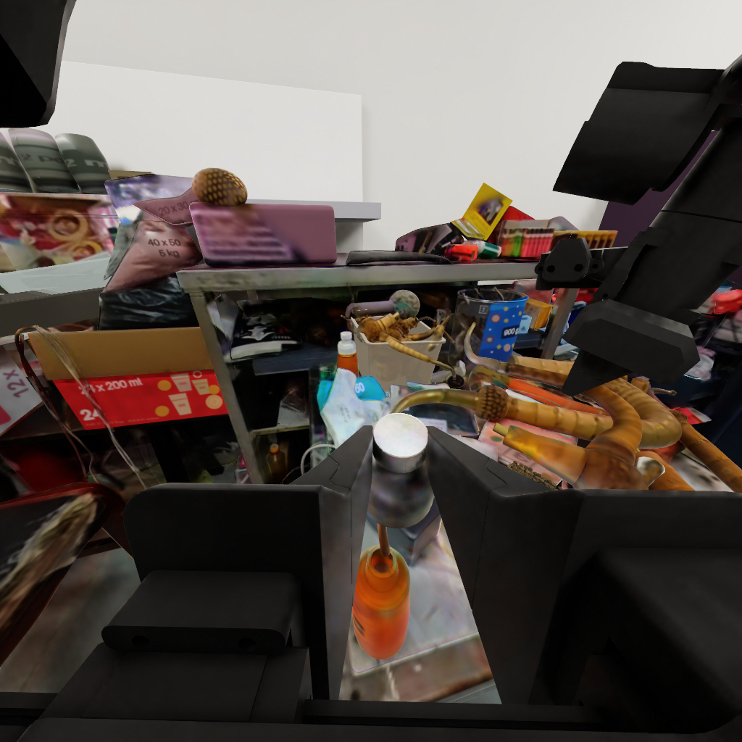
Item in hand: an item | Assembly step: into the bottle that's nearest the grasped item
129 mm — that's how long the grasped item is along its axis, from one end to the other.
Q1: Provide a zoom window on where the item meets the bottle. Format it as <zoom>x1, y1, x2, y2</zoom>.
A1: <zoom>330, 490, 430, 590</zoom>
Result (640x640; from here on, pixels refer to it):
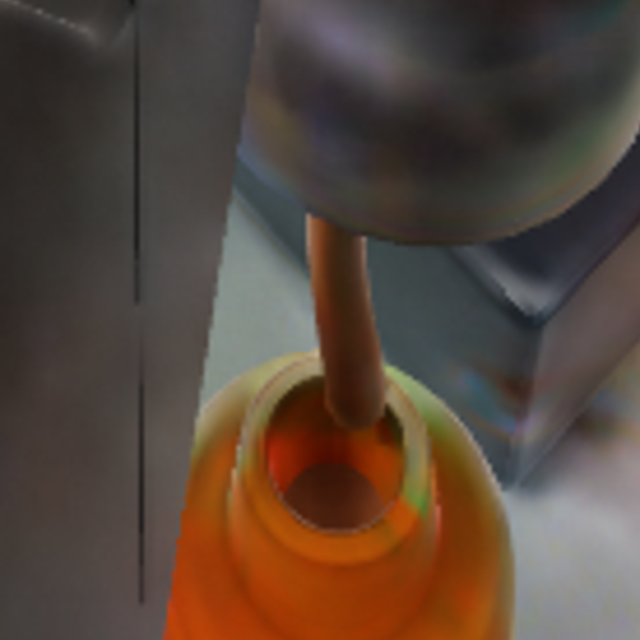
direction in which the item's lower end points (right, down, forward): [0.00, 0.80, 0.60]
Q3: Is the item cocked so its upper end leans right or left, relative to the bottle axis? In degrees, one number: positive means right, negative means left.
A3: 1
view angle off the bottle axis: 26 degrees
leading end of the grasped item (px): [355, 396]
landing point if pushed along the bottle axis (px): [355, 402]
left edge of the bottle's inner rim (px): [267, 444]
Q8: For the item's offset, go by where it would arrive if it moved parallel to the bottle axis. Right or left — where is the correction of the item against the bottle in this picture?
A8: Left
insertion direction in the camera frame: [0.00, 0.88, 0.47]
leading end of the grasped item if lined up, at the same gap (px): [335, 445]
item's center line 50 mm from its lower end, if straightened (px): [368, 106]
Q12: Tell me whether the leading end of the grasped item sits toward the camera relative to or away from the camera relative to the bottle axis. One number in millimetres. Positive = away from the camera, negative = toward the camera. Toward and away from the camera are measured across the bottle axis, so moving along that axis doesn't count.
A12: 5
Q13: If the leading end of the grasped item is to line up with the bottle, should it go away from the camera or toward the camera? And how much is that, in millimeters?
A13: toward, 5 mm
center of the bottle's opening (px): [335, 451]
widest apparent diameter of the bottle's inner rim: 154 px
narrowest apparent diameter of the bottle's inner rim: 134 px
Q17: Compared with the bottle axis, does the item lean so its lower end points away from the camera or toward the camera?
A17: away
